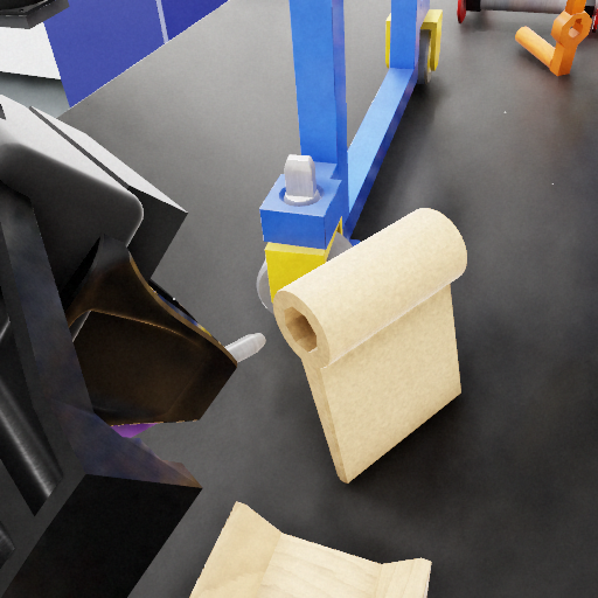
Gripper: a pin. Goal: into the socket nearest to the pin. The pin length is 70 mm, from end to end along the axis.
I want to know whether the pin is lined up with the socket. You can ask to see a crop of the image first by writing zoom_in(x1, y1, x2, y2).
zoom_in(240, 270, 360, 390)
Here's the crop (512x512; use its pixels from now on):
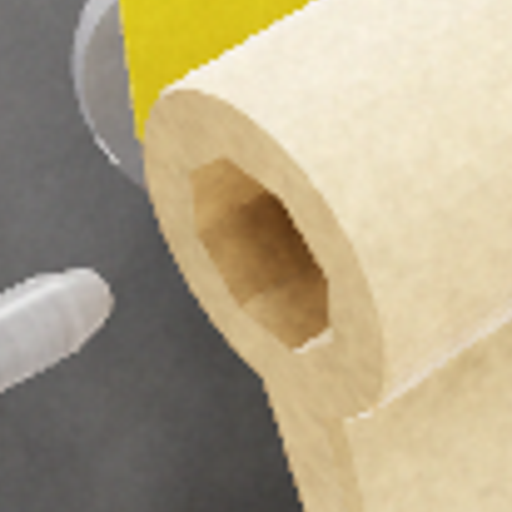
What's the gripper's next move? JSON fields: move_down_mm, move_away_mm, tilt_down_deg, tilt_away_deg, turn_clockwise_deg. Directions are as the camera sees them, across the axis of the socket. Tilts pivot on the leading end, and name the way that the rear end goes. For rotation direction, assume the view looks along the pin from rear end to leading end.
{"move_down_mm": 3.9, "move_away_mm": -7.1, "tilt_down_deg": 4, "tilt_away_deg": 2, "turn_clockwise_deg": 0}
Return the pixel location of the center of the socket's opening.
(259, 255)
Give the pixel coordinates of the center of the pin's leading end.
(99, 291)
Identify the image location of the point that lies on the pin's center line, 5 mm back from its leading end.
(42, 321)
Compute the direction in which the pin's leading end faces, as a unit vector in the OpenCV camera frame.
[0.78, -0.40, 0.48]
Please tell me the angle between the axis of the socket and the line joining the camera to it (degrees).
65°
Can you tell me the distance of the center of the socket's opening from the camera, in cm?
20.1 cm
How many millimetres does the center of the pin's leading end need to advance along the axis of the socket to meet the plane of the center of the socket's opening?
9 mm
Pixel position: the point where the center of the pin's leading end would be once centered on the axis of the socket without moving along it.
(160, 318)
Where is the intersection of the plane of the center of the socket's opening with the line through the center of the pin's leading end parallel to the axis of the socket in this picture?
(196, 231)
